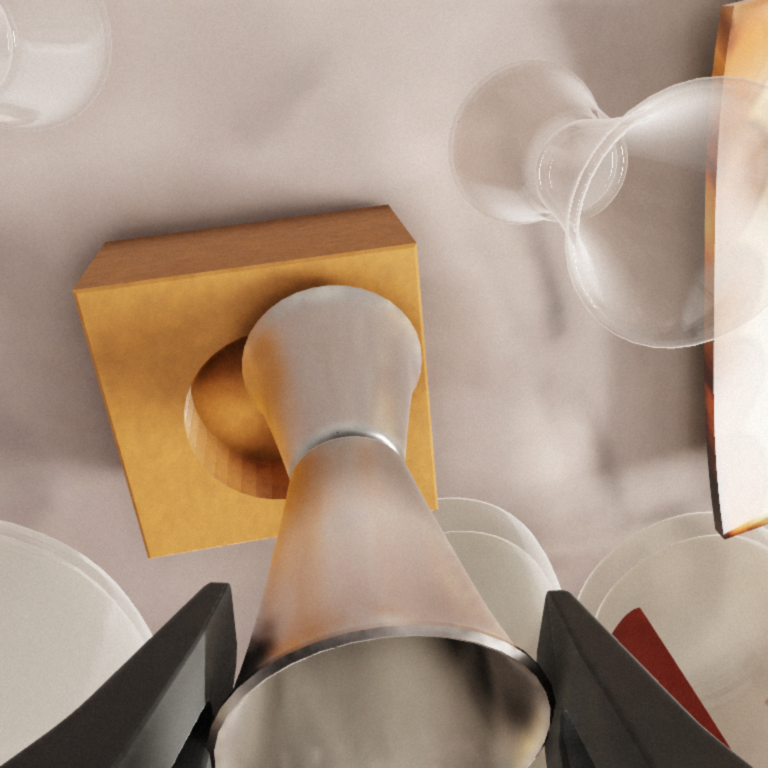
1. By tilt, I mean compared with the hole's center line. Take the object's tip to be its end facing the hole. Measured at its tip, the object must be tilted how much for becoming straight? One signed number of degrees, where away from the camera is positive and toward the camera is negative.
+8.9°
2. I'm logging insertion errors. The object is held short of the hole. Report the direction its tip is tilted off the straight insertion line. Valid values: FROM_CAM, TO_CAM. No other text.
TO_CAM
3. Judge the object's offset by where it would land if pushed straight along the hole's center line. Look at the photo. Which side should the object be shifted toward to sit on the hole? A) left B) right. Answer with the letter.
A
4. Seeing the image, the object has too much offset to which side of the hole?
The right
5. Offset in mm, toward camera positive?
13 mm
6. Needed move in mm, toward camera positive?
-13 mm
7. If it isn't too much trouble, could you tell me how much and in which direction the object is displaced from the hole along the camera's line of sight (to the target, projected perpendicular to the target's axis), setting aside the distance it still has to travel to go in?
13 mm toward the camera
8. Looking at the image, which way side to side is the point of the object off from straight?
Right
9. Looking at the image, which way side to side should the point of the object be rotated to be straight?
Left
